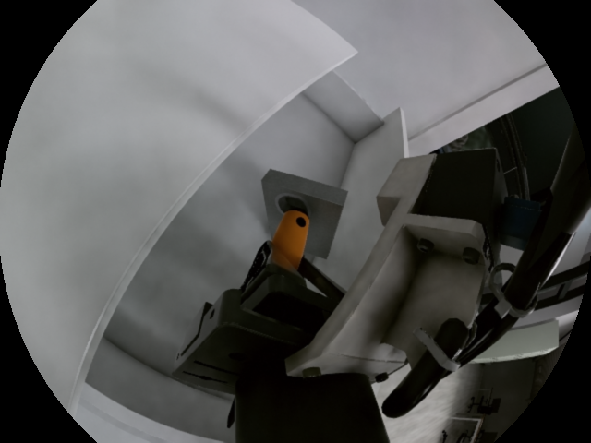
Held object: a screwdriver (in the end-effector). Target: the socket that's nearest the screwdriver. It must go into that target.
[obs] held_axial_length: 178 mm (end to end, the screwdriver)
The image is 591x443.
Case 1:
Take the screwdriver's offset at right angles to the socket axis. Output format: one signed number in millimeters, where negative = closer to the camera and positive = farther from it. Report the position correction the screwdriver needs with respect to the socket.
4.2
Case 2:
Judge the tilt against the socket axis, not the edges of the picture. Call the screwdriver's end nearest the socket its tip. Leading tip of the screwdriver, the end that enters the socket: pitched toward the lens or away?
Away
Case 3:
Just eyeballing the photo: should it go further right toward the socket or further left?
It should go further left.
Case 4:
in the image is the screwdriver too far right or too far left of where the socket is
too far right
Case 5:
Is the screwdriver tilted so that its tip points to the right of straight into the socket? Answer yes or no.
no
